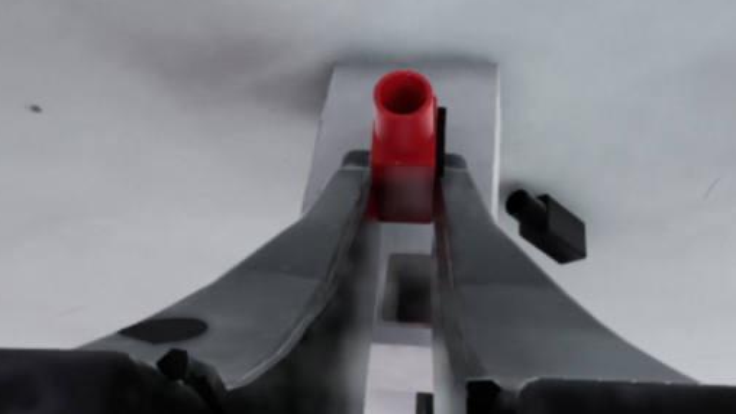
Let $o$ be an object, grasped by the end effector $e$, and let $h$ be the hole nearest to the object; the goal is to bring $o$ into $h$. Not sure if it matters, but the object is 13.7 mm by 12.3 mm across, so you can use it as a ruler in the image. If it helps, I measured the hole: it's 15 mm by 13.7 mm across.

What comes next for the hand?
Tilt the object's back end 4° left and 5° away from the camera, pivoting on its leading end. Turn it 3° clockwise, as seen from its back end. Shift the object 0.0031 m left and 0.0074 m towards the camera. Then guide it straight in.
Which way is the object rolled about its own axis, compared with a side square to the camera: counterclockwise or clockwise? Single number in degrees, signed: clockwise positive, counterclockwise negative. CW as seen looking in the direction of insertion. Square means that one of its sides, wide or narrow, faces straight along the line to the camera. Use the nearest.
5
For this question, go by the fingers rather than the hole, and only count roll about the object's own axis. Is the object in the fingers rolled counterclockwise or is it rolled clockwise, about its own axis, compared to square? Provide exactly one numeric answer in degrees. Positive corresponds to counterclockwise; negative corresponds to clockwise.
-1
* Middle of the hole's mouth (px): (416, 287)
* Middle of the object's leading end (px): (411, 190)
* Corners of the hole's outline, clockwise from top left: (389, 252), (452, 255), (446, 324), (380, 320)
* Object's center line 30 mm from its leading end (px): (408, 105)
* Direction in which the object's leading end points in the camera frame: [-0.01, 0.58, 0.81]
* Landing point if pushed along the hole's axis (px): (423, 252)
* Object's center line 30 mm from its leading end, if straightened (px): (391, 94)
